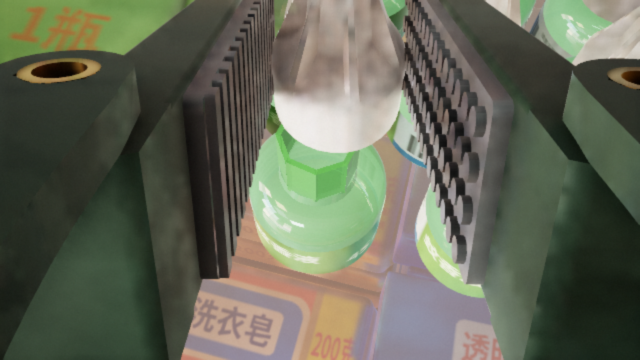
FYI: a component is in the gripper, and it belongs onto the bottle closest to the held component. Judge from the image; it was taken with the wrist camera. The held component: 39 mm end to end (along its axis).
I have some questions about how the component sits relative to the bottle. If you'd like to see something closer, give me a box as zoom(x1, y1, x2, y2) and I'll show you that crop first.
zoom(180, 0, 480, 300)
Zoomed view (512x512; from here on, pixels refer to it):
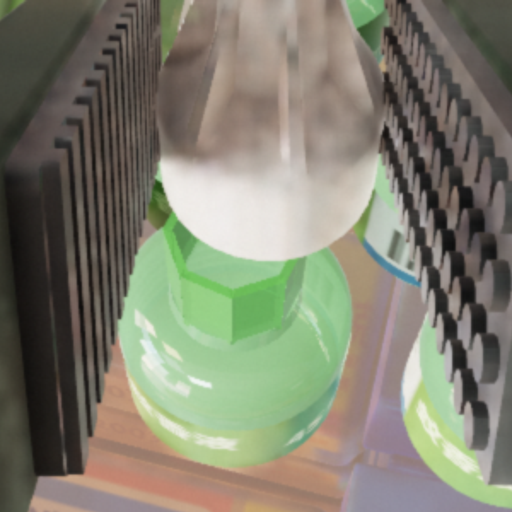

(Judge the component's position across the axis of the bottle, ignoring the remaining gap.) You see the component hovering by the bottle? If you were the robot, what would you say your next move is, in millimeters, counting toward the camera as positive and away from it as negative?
-2.8 mm

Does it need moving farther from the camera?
Yes.

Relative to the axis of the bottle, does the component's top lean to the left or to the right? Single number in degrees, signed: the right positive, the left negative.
-1

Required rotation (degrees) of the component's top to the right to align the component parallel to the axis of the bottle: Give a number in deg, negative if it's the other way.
1
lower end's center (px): [268, 166]
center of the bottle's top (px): [236, 232]
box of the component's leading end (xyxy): [162, 78, 374, 261]
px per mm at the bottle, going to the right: 6.8
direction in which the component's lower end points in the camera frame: [0.01, 0.41, 0.91]
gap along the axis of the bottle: 2.22 cm
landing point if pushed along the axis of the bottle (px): [262, 251]
